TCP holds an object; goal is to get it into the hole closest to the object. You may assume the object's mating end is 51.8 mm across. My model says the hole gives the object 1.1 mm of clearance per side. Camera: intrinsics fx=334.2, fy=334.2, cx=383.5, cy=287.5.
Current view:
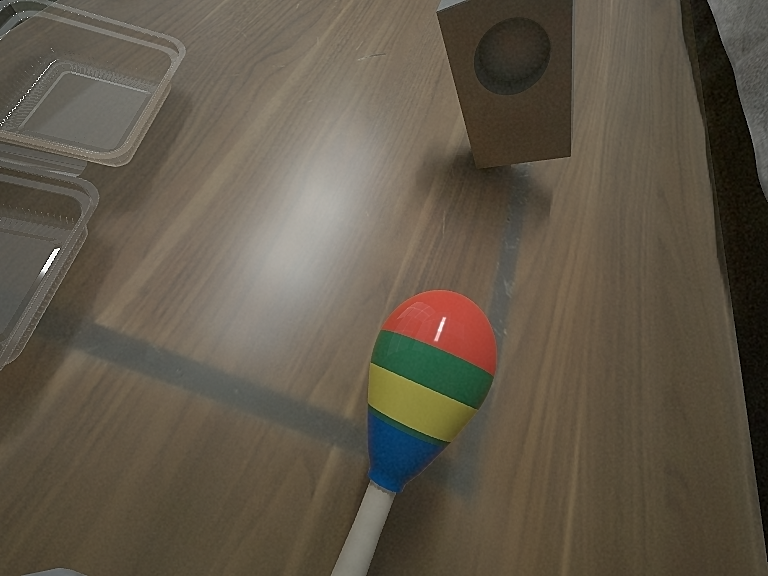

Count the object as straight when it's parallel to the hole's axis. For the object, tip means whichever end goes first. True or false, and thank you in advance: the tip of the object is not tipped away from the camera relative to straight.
True
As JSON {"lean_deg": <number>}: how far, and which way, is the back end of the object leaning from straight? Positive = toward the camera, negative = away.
{"lean_deg": -12}
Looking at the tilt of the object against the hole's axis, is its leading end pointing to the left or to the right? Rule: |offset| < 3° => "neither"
Right
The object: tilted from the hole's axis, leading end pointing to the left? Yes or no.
No
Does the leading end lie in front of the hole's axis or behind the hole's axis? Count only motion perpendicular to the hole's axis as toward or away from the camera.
Behind
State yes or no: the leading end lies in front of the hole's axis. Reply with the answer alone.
No
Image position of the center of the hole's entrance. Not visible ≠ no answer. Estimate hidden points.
[510, 59]
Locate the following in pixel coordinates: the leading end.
[457, 295]
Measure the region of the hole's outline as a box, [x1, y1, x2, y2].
[474, 17, 550, 95]
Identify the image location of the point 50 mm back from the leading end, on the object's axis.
[420, 390]
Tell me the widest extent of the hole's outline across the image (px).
83 px
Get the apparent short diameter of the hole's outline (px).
71 px
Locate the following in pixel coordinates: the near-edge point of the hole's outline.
[520, 17]
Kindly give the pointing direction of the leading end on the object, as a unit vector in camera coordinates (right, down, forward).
[0.40, -0.89, 0.21]
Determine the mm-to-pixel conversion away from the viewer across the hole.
1.5
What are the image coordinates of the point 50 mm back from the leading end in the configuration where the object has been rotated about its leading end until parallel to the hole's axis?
[434, 393]
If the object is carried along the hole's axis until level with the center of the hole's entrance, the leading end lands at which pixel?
[512, 66]
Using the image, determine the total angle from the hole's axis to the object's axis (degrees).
14°
